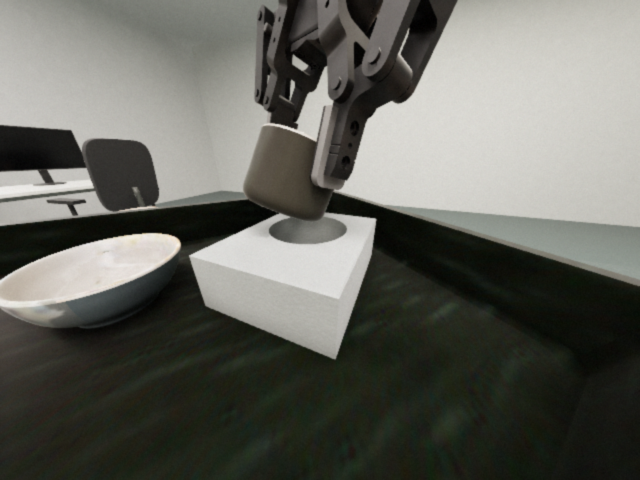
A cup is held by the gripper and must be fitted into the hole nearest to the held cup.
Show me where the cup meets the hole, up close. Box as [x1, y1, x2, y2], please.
[150, 100, 360, 310]
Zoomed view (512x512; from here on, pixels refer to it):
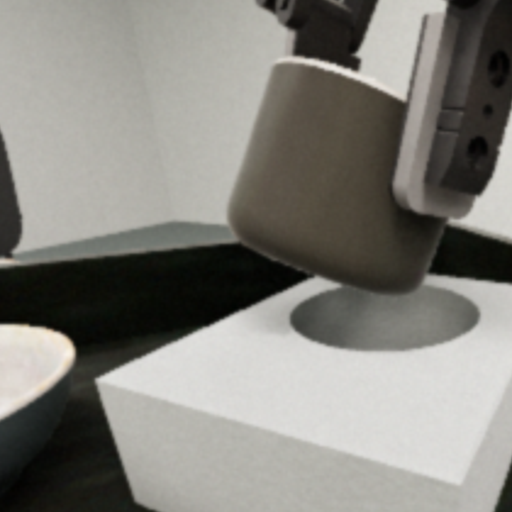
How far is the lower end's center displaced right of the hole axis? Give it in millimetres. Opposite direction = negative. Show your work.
Lower end at (322, 269), hole at (386, 310)
Gap along the axis ≈ 14.3 mm
Pushed straight in, it lands at (326, 315)
Its miss has a component of 60.0 px left
Scale that way ≈ 3.3 px/mm
Offset = 60.0 / 3.3 = 18.2 mm
Answer: -18.2
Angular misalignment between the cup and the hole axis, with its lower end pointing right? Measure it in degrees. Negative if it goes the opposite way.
-23
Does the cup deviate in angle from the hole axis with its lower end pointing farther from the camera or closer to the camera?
closer
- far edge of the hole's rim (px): (379, 282)
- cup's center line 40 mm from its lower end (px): (369, 130)
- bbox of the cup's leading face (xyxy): [230, 236, 405, 301]
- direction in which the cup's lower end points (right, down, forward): [-0.36, 0.92, 0.17]
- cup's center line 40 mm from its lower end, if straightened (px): (309, 113)
